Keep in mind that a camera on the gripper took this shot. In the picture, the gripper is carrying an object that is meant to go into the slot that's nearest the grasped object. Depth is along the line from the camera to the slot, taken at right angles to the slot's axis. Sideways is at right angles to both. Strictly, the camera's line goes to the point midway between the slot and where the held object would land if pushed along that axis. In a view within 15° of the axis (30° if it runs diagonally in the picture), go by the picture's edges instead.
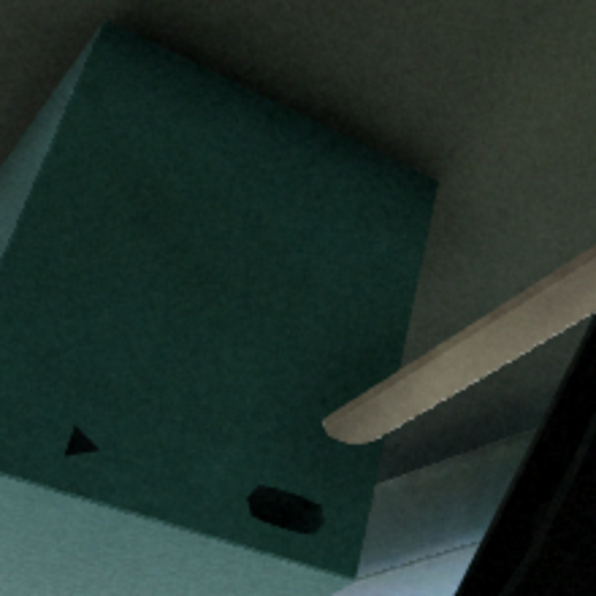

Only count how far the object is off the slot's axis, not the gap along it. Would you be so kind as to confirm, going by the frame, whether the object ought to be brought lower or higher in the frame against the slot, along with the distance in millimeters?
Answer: Lower, 3 mm

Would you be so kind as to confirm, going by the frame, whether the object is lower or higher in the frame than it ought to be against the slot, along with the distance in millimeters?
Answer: Higher, 3 mm

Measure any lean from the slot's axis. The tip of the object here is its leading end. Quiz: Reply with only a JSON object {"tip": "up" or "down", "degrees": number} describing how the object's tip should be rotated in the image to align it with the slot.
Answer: {"tip": "down", "degrees": 2}

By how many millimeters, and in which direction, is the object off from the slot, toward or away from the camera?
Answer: 4 mm away from the camera

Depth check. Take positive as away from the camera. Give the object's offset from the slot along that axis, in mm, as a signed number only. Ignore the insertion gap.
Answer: +4

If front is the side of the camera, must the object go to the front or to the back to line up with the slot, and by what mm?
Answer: To the front, 4 mm.

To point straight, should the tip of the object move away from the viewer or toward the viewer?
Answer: toward
